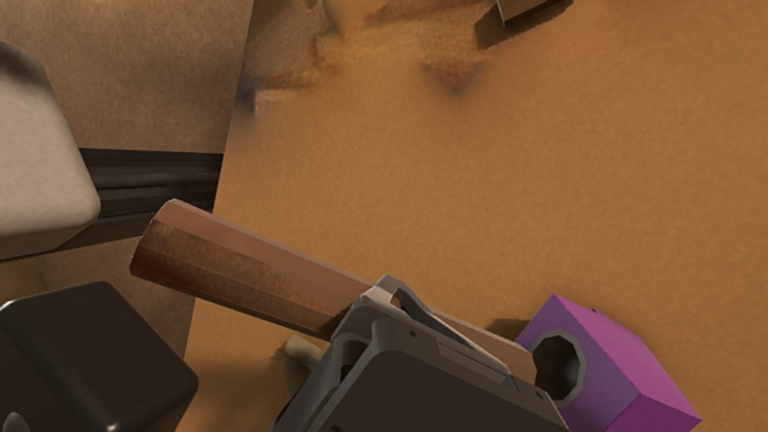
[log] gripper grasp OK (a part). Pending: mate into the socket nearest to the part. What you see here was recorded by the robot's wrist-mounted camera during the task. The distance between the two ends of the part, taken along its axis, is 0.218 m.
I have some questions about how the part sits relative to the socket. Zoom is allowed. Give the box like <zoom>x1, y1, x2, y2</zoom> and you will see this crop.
<zoom>460, 272, 620, 432</zoom>
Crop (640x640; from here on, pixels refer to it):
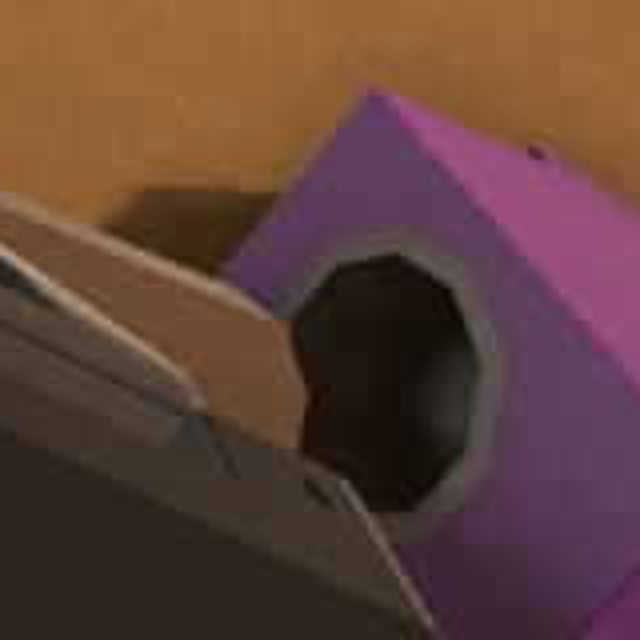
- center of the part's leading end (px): (215, 403)
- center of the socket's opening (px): (370, 379)
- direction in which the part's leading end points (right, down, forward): [0.84, 0.43, 0.34]
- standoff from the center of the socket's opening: 5 mm
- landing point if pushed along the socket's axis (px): (239, 413)
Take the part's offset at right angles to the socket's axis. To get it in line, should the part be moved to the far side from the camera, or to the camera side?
To the camera side, 24 mm.
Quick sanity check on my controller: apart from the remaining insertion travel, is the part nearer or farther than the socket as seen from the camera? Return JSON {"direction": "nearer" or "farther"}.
{"direction": "farther"}
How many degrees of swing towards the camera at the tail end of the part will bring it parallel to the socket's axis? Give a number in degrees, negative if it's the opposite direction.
-8
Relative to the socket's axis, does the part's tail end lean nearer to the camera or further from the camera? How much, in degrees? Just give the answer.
8° nearer
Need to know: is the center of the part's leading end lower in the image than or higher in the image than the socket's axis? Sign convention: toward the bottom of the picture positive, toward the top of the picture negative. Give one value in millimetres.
+12
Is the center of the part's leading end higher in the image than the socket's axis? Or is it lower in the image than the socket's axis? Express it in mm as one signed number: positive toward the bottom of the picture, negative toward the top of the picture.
+12
